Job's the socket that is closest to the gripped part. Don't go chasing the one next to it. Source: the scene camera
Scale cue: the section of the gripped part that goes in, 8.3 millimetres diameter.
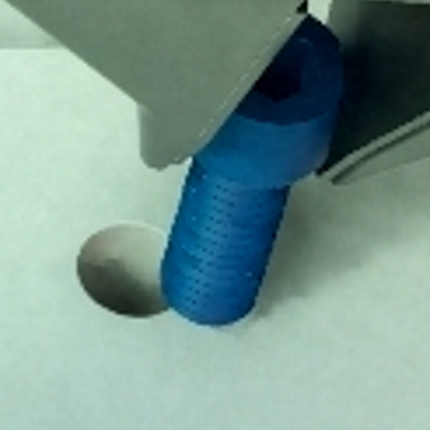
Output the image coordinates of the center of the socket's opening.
(133, 269)

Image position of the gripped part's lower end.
(207, 286)

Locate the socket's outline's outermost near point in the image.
(122, 313)

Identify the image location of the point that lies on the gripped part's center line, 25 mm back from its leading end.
(261, 87)

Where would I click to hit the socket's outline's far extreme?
(144, 225)

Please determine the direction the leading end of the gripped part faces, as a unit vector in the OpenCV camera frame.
[-0.11, 0.66, 0.74]

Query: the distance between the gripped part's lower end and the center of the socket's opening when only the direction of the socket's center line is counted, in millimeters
1.4 mm

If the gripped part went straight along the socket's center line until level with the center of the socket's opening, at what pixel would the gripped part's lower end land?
(205, 296)

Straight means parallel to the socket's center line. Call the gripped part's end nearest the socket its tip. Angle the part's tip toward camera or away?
away

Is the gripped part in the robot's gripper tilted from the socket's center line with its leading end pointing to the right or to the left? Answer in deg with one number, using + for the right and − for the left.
-1

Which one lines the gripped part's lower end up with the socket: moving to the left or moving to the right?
left

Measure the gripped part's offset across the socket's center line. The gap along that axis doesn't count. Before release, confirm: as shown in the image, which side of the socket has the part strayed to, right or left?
Right

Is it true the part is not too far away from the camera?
Yes

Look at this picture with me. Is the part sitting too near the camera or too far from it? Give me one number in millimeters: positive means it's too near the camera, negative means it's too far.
+0.9 mm
